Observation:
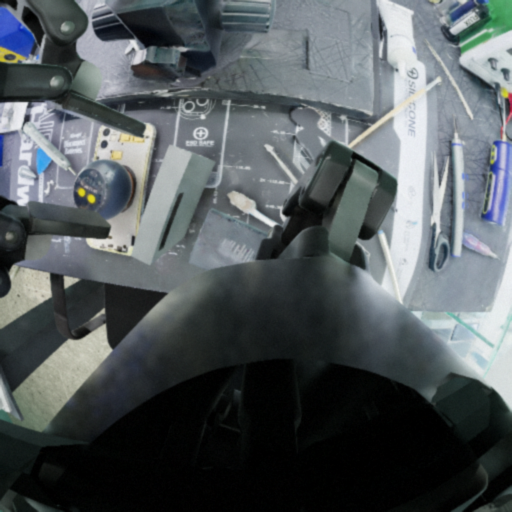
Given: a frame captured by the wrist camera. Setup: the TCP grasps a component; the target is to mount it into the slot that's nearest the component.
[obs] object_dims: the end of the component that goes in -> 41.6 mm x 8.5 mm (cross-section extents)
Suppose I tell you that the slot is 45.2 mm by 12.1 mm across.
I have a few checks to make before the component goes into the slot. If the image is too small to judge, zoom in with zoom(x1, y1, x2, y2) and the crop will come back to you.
zoom(120, 170, 270, 320)
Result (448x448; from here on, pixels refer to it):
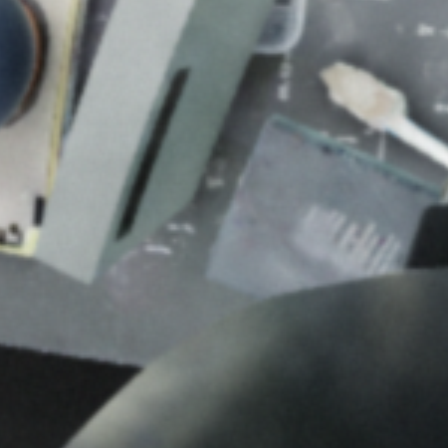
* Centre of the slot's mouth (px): (150, 156)
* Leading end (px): (233, 195)
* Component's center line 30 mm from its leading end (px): (352, 248)
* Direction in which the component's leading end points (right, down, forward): [-0.91, -0.41, -0.12]
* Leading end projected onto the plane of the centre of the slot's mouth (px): (131, 149)
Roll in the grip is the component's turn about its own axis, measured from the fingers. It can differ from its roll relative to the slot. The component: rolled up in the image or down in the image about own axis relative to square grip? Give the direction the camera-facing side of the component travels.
Down
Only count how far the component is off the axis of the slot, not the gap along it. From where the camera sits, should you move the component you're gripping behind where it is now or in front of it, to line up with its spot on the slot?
Behind
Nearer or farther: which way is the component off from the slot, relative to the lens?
Nearer
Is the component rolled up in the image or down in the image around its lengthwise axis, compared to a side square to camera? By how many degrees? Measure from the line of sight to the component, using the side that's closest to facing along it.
Down, 19°
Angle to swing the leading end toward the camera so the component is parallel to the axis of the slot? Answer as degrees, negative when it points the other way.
-1
